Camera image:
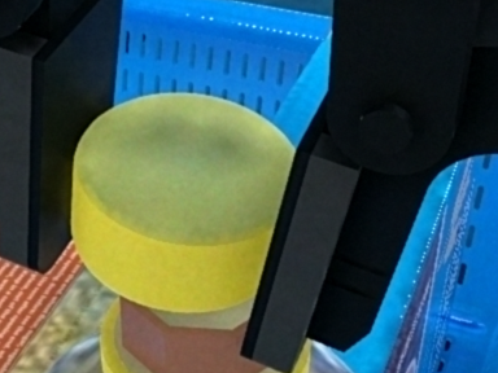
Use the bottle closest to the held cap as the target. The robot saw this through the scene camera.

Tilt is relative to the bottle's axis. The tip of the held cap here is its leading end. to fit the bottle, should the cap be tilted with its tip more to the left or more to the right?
right
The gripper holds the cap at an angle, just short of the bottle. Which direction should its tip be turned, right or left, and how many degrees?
Right, 6 degrees
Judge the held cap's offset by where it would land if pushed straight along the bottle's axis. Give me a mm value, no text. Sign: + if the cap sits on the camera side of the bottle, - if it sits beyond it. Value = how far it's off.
-2.1
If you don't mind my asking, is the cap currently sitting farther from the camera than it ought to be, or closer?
farther
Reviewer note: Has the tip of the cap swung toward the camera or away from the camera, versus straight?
The tip has swung 5° away from the camera.
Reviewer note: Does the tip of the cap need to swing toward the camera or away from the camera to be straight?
The tip needs to swing 5° toward the camera.
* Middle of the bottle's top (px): [205, 276]
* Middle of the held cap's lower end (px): [178, 234]
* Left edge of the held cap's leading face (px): [71, 226]
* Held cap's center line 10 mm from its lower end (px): [186, 180]
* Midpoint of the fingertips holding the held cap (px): [171, 238]
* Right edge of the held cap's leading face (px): [287, 243]
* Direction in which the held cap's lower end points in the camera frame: [-0.02, 0.72, 0.69]
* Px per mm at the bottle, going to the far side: 5.0
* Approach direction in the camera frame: [0.07, 0.78, 0.62]
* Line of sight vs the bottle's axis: 47°
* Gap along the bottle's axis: 5.7 mm
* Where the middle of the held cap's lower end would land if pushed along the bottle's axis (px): [179, 265]
